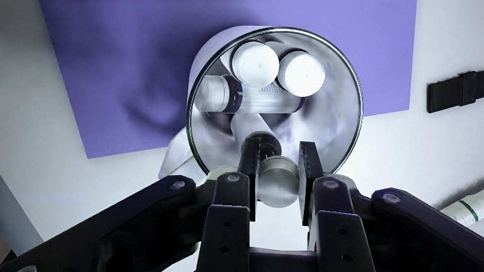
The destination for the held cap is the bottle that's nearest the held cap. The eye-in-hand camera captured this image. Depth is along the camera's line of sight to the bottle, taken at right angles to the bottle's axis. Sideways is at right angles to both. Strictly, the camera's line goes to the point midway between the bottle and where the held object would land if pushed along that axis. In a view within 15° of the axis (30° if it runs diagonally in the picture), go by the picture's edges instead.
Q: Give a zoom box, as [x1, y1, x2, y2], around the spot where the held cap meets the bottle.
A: [220, 120, 320, 220]
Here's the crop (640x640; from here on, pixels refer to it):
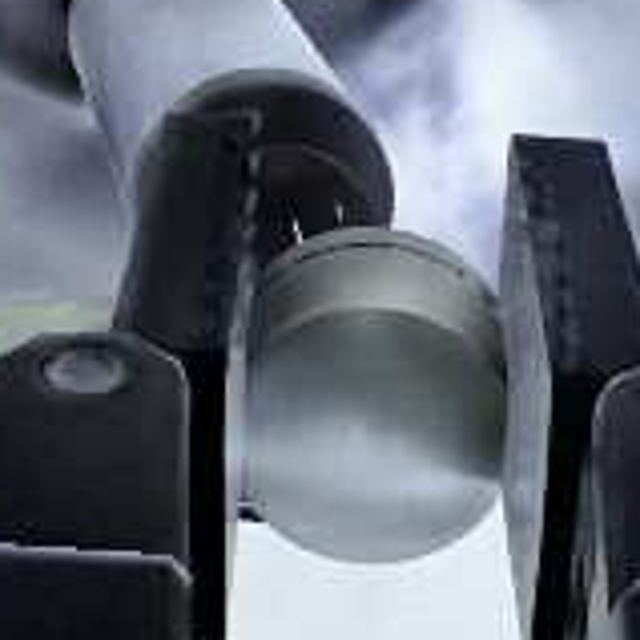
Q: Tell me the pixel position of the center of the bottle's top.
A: x=289, y=250
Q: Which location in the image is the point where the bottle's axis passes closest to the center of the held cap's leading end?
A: x=346, y=359
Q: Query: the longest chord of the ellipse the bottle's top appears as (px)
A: 186
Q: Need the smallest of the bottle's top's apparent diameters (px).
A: 165
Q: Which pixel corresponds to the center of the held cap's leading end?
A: x=369, y=353
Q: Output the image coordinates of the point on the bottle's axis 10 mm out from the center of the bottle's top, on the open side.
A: x=314, y=298
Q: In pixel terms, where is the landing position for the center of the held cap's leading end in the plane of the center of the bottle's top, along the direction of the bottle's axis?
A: x=309, y=245
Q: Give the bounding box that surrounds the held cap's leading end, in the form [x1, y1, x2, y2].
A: [230, 225, 509, 475]
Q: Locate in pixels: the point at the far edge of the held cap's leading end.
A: x=426, y=466
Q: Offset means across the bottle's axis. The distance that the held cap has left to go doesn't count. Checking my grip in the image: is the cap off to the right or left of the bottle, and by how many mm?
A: Right, 2 mm
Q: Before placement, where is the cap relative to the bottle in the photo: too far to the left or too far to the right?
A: It's too far to the right.
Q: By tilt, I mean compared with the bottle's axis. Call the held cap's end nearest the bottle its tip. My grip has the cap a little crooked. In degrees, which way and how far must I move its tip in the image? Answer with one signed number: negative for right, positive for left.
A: 13°
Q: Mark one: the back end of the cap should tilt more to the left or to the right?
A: right
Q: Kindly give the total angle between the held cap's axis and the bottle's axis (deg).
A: 14
